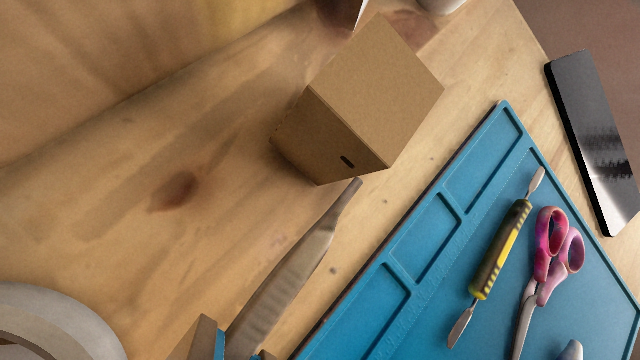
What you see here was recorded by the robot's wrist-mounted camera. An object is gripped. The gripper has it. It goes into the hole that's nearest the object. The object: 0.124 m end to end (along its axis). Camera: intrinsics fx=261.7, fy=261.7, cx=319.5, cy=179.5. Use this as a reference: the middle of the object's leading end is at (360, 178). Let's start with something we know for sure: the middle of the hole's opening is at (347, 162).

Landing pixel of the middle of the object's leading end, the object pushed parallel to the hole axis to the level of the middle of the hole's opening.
(365, 170)
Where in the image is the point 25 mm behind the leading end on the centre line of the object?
(315, 238)
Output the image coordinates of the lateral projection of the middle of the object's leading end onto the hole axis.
(341, 169)
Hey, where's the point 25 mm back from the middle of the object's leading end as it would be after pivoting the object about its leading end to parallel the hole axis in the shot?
(316, 238)
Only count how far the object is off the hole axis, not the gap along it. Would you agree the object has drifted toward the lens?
Yes
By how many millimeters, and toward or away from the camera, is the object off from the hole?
3.5 mm toward the camera.
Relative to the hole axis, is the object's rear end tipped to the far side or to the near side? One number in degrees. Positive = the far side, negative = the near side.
7
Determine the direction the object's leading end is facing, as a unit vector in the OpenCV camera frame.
[0.60, -0.77, 0.19]
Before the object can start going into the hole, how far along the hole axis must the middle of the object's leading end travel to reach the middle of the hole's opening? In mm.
3.7 mm
